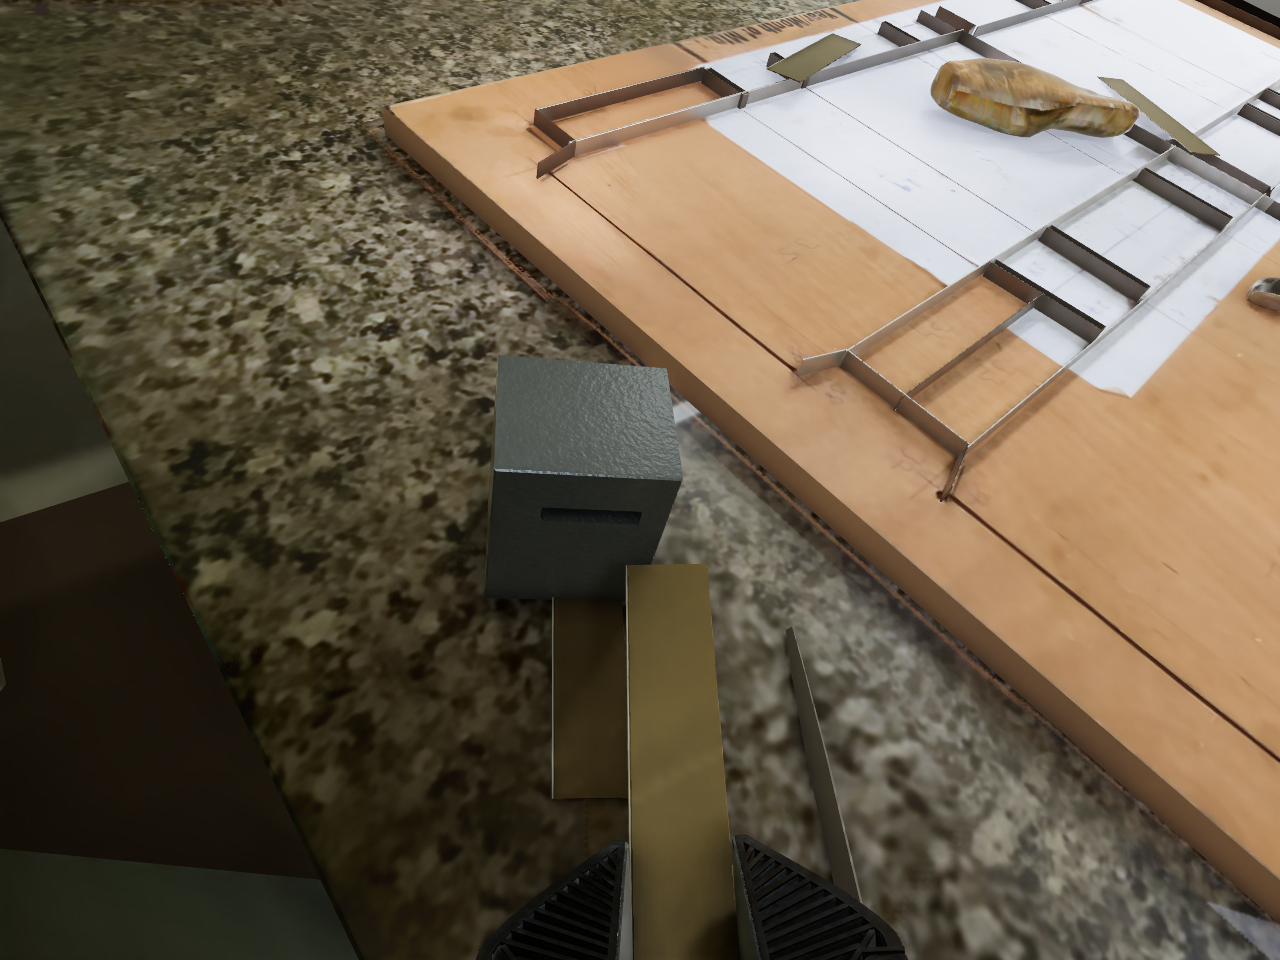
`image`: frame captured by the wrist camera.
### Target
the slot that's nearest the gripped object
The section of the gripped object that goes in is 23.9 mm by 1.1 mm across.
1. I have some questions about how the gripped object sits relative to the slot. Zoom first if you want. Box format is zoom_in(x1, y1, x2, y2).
zoom_in(480, 470, 890, 880)
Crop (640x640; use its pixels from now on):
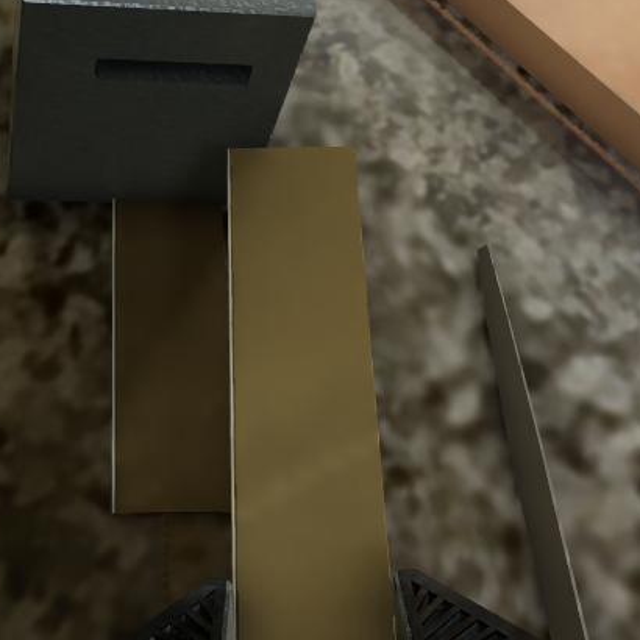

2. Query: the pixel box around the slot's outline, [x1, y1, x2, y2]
[95, 58, 252, 85]

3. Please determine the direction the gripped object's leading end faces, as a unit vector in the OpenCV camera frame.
[-0.02, -0.79, 0.61]

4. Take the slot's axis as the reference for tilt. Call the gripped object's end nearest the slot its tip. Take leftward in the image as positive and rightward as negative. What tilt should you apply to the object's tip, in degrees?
3.6°

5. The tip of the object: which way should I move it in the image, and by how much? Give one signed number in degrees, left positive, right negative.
3.6°

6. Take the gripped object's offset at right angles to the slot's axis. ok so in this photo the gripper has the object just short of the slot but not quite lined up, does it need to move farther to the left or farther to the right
farther to the left

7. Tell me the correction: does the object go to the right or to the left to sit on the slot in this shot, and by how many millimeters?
To the left, 20.5 millimeters

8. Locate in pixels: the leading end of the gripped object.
(290, 148)

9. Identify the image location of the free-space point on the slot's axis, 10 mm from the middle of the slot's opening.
(176, 117)

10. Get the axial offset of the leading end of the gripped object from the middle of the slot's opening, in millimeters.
13.1

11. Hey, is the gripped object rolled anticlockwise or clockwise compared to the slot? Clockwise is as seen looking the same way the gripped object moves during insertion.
Anticlockwise

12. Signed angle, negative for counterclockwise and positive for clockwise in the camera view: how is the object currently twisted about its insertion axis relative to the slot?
-10.8°

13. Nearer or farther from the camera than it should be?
farther

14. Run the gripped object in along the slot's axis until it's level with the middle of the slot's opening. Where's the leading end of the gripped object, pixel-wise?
(283, 90)

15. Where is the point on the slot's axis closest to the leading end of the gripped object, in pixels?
(177, 131)

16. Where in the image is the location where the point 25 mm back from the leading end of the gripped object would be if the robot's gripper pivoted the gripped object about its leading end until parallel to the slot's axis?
(305, 270)

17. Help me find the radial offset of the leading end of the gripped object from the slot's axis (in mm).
22.6
